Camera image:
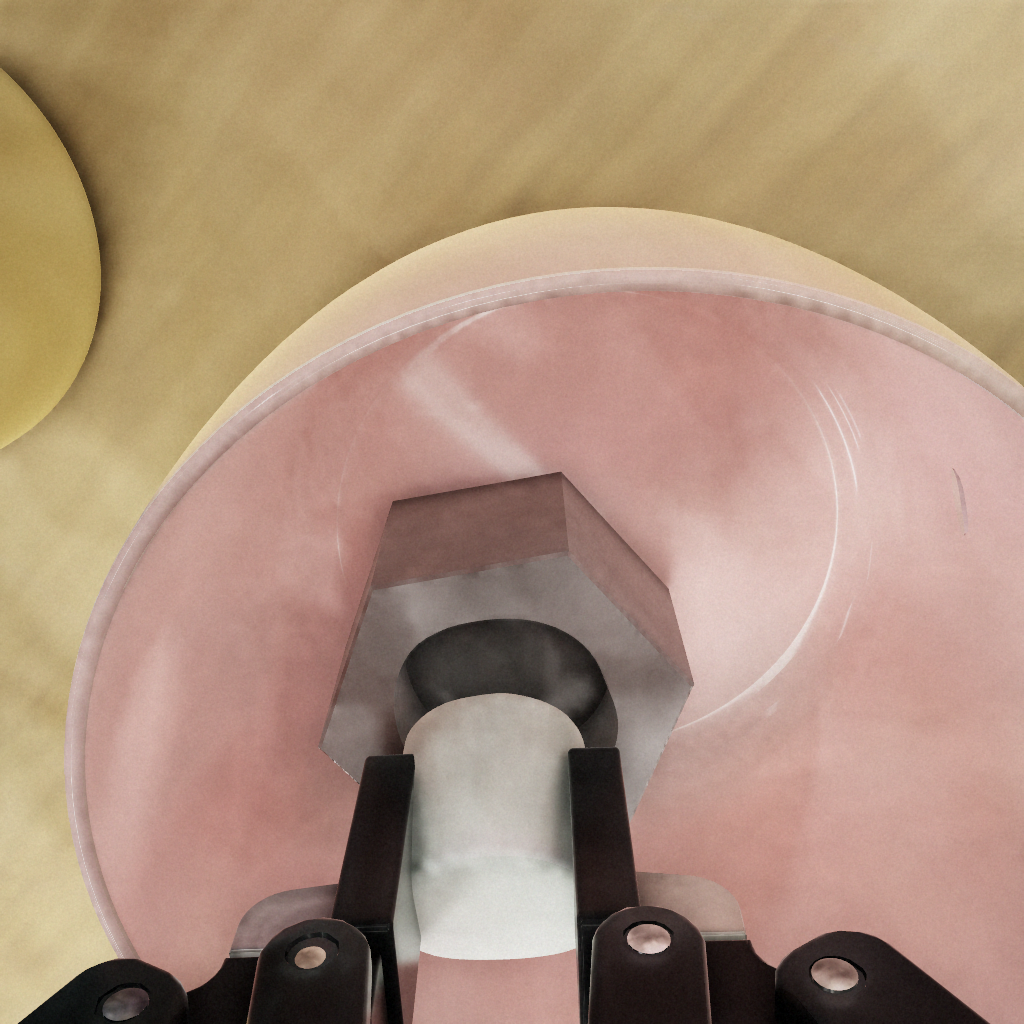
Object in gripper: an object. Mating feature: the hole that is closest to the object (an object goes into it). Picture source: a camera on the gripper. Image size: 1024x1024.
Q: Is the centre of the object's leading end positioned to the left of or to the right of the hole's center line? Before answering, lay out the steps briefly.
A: Leading end at (497, 745), hole at (503, 718)
Gap along the axis ≈ 3.9 mm
Pushed straight in, it lands at (497, 731)
Its miss has a component of 5.8 px to the left
Scale that way ≈ 6.44 px/mm
Offset = 5.8 / 6.44 = 0.9 mm
Answer: left

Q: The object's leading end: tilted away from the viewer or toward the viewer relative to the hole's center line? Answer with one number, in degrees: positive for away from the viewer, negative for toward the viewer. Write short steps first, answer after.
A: If it were straight, the object would be seen about 34° from end-on
It's seen about 53° from end-on
Its back end leans 53 - 34 = 19° away from the viewer, so its leading end points toward the viewer
Answer: -19

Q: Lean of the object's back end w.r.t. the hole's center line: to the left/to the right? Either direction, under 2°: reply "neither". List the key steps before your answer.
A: Leading end at (497, 745)
20 mm back along its center line: (497, 861)
If it were straight, that would be at (494, 828)
The difference has a component of 3.5 px to the right
At about 7.23 px/mm, that's 3.5 / 7.23 = 0.5 mm
Its back end leans asin(0.5 / 20) = 1° that way, so its leading end points to the left
Answer: neither

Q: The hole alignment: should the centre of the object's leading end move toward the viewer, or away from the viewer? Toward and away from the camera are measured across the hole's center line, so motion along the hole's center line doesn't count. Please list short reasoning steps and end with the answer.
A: Leading end at (497, 745), hole at (503, 718)
Gap along the axis ≈ 3.9 mm
Pushed straight in, it lands at (497, 731)
Its miss has a component of 13.6 px away from the viewer
Scale that way ≈ 5.5 px/mm
Offset = 13.6 / 5.5 = 2.5 mm
Answer: toward

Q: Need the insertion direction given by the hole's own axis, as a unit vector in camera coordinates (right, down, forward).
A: [0.00, -0.38, 0.92]

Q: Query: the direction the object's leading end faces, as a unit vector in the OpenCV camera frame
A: [-0.01, -0.66, 0.75]
